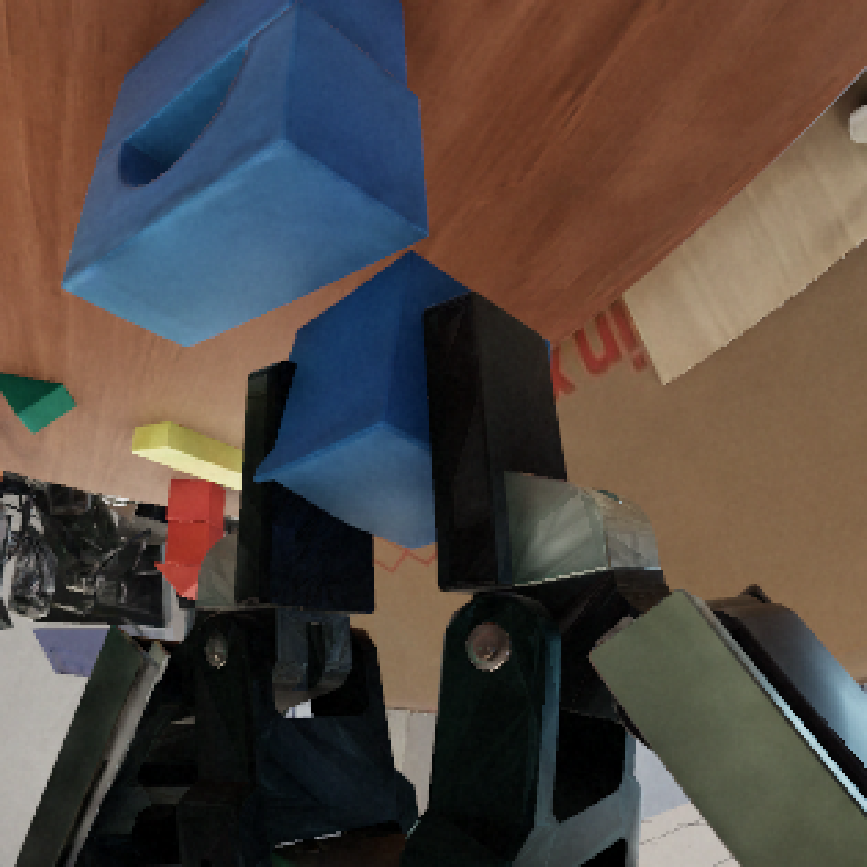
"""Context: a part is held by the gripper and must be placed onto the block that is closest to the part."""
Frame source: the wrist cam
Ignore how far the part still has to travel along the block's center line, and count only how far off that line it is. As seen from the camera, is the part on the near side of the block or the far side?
far

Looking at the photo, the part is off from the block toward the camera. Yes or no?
No

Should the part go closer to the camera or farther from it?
Closer

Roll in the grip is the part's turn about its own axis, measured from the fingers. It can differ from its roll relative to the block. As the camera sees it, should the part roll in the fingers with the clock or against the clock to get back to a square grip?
with the clock

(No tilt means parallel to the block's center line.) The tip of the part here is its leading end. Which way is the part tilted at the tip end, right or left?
Right

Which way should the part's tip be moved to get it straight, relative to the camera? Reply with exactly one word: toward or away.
toward

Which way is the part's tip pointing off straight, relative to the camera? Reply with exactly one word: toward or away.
away

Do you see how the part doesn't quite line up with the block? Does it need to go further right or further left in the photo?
It needs to go further left.

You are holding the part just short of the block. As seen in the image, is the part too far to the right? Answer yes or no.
Yes

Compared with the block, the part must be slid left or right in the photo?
Left

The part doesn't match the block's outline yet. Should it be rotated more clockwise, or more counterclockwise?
It should be rotated more clockwise.
